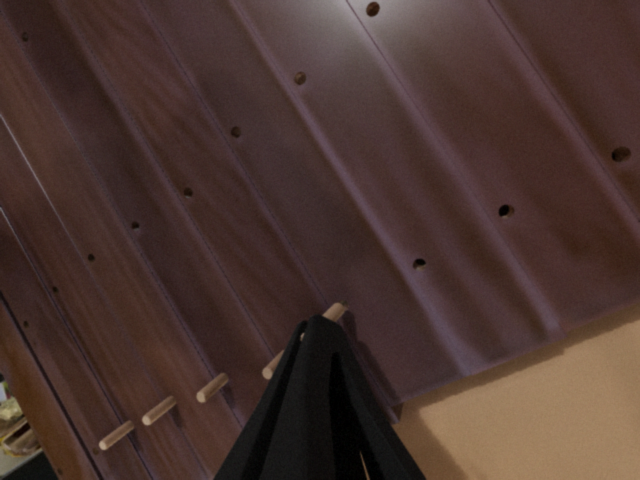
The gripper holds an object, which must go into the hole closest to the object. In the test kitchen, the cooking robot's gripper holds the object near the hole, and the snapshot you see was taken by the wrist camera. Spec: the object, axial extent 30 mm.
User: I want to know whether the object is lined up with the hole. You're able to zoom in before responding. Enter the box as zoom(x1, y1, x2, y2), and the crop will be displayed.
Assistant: zoom(280, 250, 380, 350)
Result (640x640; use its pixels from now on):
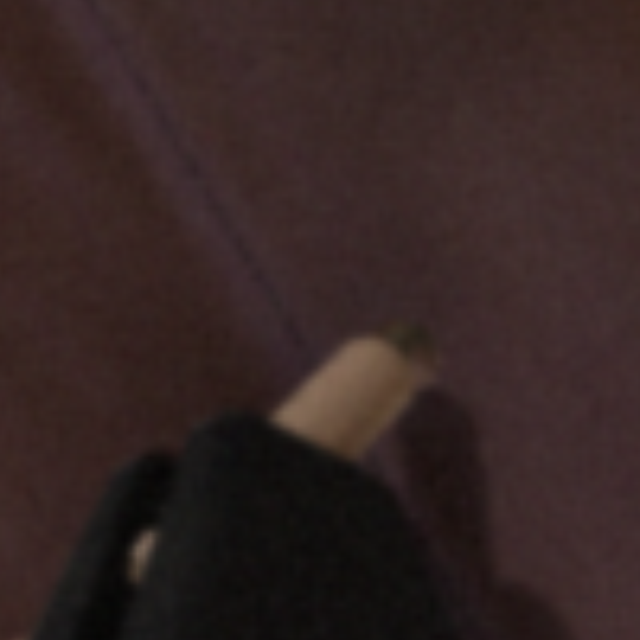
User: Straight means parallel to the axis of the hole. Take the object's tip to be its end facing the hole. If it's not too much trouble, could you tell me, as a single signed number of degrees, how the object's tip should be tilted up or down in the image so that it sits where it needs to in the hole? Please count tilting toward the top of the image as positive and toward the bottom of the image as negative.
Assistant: -6.0°
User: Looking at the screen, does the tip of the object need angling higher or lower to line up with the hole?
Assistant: Lower
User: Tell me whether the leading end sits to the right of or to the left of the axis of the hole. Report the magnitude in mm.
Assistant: right, 1 mm
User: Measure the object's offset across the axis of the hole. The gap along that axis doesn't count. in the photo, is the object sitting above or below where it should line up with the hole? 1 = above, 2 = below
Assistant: 1
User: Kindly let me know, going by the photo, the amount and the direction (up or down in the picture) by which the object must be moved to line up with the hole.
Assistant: Down, 2 mm
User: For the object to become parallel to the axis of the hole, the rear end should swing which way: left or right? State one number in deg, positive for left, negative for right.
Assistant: -7.4
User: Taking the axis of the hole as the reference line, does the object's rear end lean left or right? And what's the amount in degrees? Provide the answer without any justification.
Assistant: left, 7.4°
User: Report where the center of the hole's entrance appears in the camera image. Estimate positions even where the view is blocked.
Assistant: (403, 355)
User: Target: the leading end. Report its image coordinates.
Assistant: (379, 372)
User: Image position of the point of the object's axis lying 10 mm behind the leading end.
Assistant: (317, 434)
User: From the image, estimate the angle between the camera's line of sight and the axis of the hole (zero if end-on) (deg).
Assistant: 23.9°
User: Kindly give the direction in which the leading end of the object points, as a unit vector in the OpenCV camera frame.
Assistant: [0.44, -0.23, 0.87]
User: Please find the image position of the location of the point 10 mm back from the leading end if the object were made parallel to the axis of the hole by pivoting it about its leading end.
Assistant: (335, 421)
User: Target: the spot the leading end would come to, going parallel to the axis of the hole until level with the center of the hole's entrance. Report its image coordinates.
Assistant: (411, 336)
